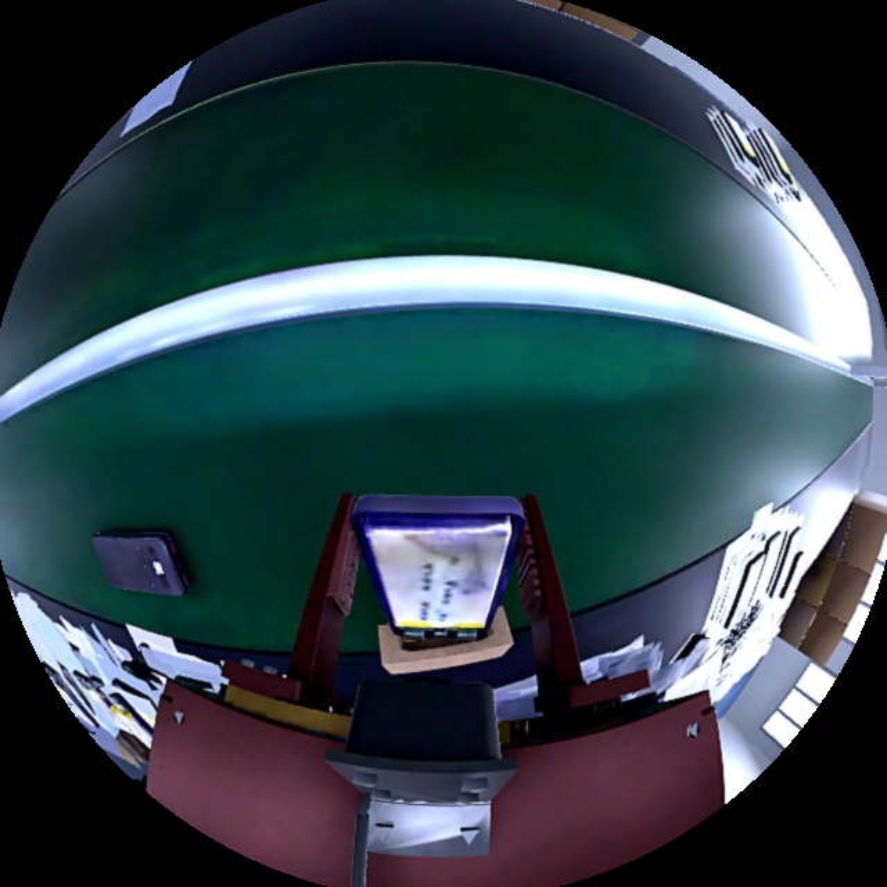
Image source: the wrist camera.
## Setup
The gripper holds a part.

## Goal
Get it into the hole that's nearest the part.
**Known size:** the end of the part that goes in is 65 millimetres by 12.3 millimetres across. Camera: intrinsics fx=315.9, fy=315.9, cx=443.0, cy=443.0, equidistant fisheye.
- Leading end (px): (440, 633)
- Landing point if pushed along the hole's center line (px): (440, 633)
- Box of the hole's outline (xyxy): [398, 621, 492, 650]
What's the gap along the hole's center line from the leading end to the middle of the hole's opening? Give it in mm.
Hard to tell when looking along the axis: roughly 0 to 20 mm. A look from the side would help.
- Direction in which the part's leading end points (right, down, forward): [0.00, 0.80, 0.60]
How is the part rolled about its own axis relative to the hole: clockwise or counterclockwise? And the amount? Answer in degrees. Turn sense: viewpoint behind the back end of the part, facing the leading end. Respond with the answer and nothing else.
Clockwise, 11.1°
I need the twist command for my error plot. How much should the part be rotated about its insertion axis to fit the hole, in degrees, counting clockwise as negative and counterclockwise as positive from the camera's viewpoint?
11.1°
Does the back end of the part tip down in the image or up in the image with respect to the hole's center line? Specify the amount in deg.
Up, 4.2°
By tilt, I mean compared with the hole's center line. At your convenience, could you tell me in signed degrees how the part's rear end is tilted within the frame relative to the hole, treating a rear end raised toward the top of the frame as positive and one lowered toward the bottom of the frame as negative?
+4.2°
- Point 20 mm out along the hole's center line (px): (446, 629)
